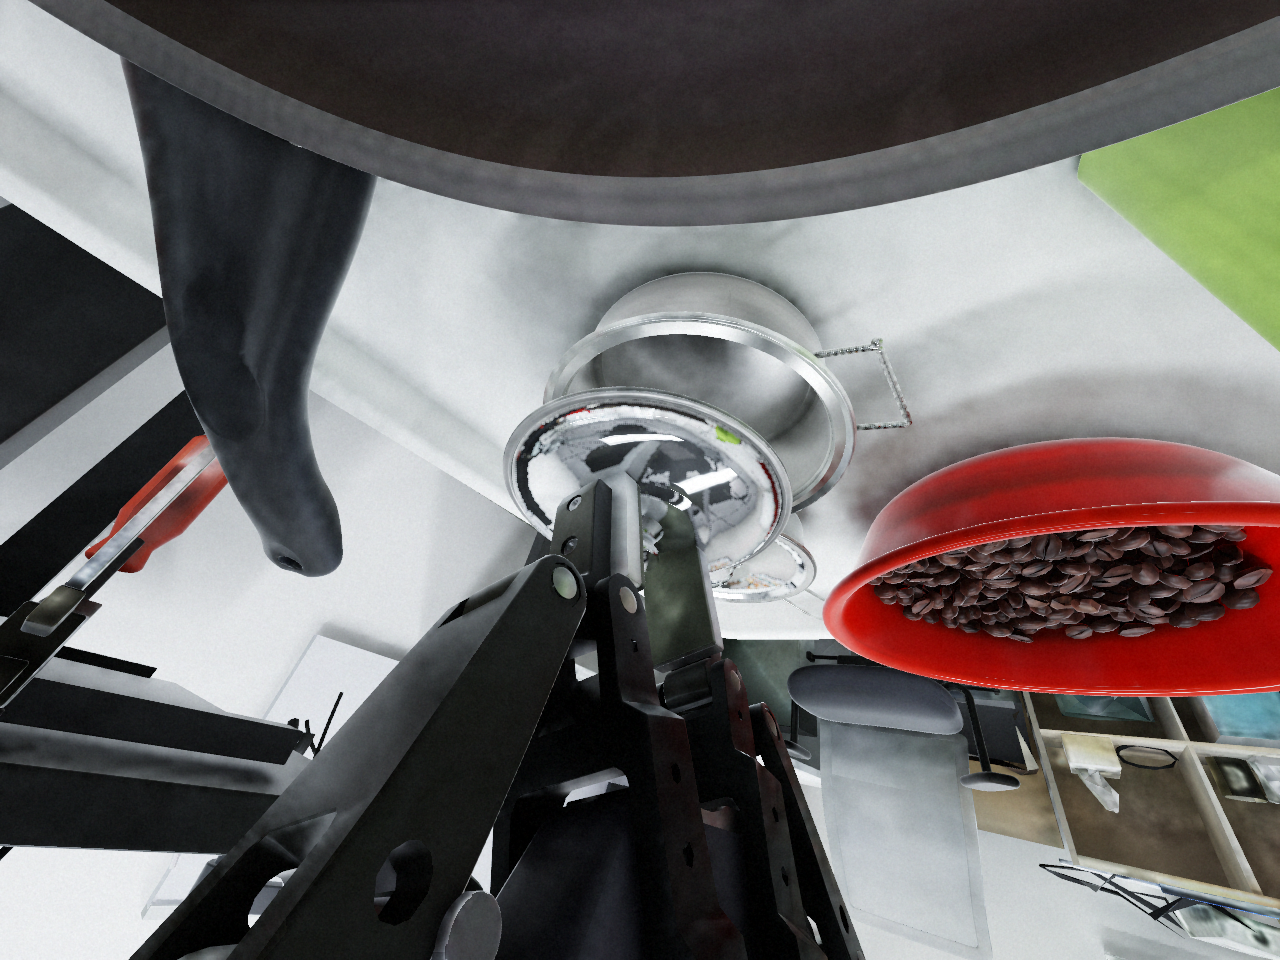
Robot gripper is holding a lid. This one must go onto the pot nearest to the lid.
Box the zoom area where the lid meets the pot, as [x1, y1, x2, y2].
[320, 90, 1050, 820]
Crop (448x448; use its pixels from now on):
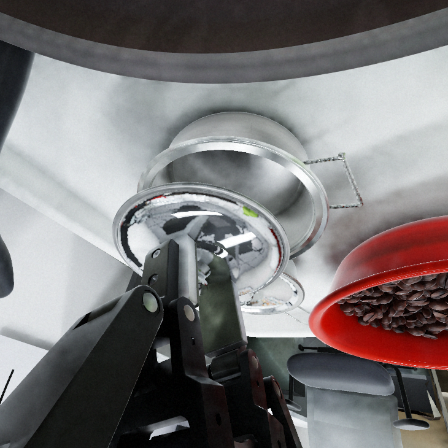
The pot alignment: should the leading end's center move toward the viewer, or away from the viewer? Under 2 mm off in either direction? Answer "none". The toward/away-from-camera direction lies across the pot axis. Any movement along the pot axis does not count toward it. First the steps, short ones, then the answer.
Leading end at (198, 252), pot at (226, 220)
Gap along the axis ≈ 16.9 mm
Pushed straight on, it lands at (204, 228)
Its miss has a component of 11.9 px away from the viewer
Scale that way ≈ 1.09 px/mm
Offset = 11.9 / 1.09 = 10.9 mm
=> toward
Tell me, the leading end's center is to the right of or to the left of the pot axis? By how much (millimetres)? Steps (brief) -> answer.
Leading end at (198, 252), pot at (226, 220)
Gap along the axis ≈ 16.9 mm
Pushed straight on, it lands at (204, 228)
Its miss has a component of 19.9 px to the left
Scale that way ≈ 1.76 px/mm
Offset = 19.9 / 1.76 = 11.3 mm
=> 11.3 mm left
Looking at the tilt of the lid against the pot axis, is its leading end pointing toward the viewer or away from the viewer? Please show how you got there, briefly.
If it were straight, the lid would be seen about 58° from end-on
It's seen about 53° from end-on
Its back end leans 58 - 53 = 5° toward the viewer, so its leading end points away from the viewer
=> away
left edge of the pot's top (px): (136, 201)
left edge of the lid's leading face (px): (113, 237)
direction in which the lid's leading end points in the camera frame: [0.15, -0.75, 0.64]
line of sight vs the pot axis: 50°
